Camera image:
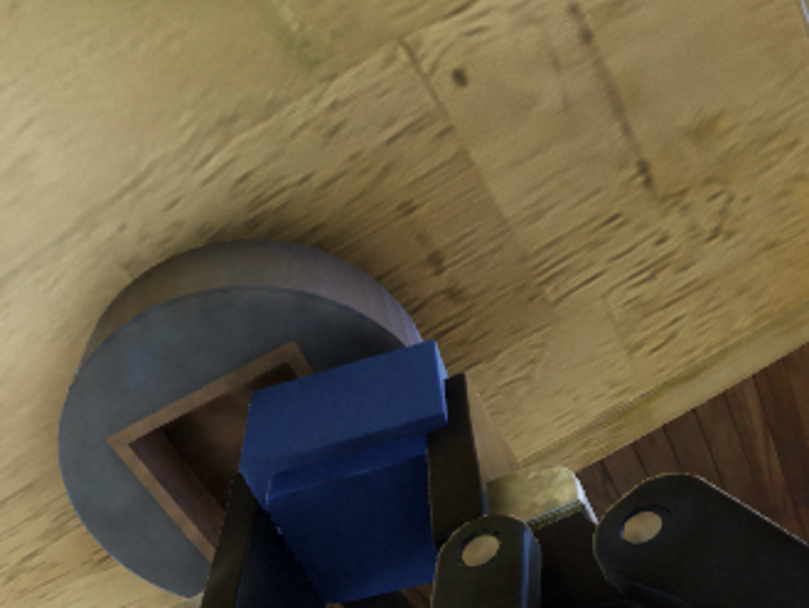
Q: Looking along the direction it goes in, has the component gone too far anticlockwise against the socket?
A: No
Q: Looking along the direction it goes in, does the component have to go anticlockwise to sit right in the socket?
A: Yes
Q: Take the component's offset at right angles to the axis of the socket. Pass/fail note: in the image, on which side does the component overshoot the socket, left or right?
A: Right
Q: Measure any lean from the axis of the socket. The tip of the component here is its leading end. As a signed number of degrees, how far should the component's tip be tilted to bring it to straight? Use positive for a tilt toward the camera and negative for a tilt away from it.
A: -5°
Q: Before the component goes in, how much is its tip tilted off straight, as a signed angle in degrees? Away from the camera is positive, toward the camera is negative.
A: -5°
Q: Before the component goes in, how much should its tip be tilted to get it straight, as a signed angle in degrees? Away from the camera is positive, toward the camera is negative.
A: +5°
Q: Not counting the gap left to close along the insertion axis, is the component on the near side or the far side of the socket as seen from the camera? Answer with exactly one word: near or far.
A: near
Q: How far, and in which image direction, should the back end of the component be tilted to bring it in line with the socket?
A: 5° to the right
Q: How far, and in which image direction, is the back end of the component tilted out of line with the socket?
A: 5° to the left
